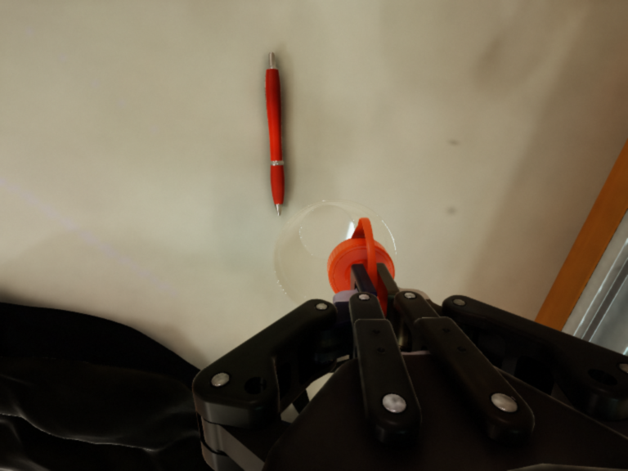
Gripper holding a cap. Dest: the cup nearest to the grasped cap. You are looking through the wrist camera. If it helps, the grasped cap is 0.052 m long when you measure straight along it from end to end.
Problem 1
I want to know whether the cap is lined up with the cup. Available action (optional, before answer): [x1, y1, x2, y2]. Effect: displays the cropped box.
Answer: [210, 110, 500, 400]
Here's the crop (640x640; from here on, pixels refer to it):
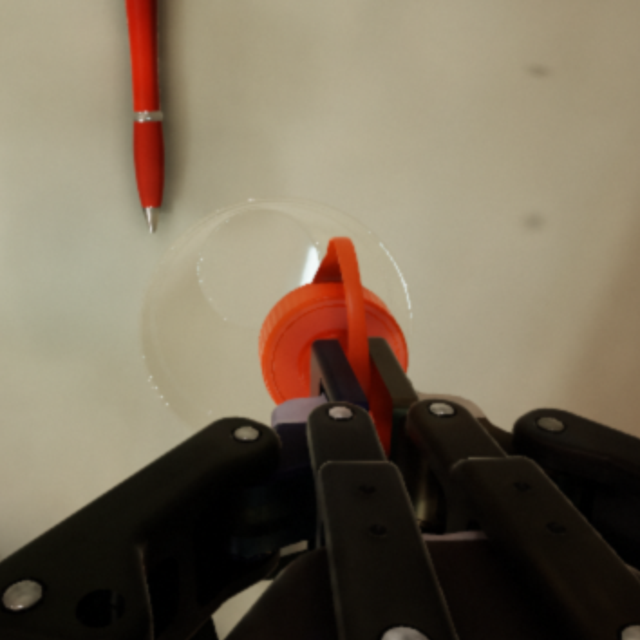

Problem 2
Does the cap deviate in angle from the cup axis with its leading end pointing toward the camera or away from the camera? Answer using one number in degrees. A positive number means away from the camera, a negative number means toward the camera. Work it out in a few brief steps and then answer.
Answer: Leading end at [328, 343]
10 mm back along its center line: [333, 356]
If it were straight, that would be at [334, 356]
The difference has a component of 0.2 px away from the camera
At about 3.28 px/mm, that's 0.2 / 3.28 = 0.1 mm
Its rear end leans asin(0.1 / 10) = 1° that way, so its leading end points toward the camera
Answer: -1
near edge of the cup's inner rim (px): [233, 209]
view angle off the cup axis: 22 degrees
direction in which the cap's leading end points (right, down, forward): [-0.01, -0.29, 0.96]
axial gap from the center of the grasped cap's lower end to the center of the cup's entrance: 25.0 mm
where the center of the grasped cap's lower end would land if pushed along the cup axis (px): [316, 314]
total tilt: 1 degree
